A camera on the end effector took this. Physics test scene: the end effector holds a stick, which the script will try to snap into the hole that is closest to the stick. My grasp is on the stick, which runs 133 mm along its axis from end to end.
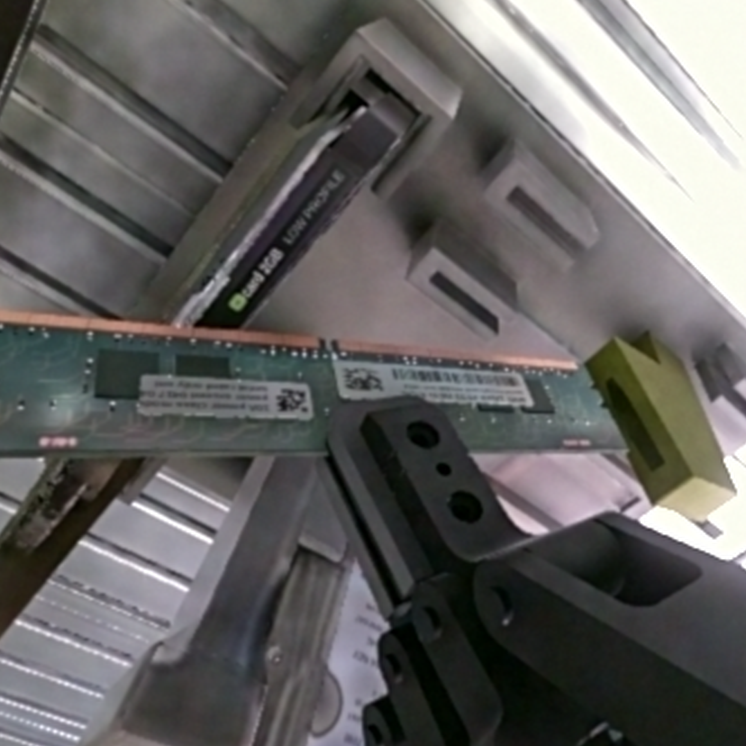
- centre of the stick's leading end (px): (603, 405)
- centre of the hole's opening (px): (631, 421)
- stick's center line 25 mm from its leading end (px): (527, 402)
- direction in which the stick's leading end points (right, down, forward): [0.83, 0.07, 0.55]
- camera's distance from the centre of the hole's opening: 18.4 cm
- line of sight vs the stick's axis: 50 deg
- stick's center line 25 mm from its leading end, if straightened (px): (546, 378)
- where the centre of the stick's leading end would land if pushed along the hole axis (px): (633, 419)
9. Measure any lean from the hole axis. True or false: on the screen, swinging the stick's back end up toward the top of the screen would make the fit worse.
False
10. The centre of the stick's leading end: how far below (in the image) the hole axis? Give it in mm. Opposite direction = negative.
-0.7
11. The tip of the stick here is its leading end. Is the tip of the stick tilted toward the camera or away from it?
toward
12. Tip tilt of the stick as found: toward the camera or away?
As found, the tip is tilted 9° toward the camera.
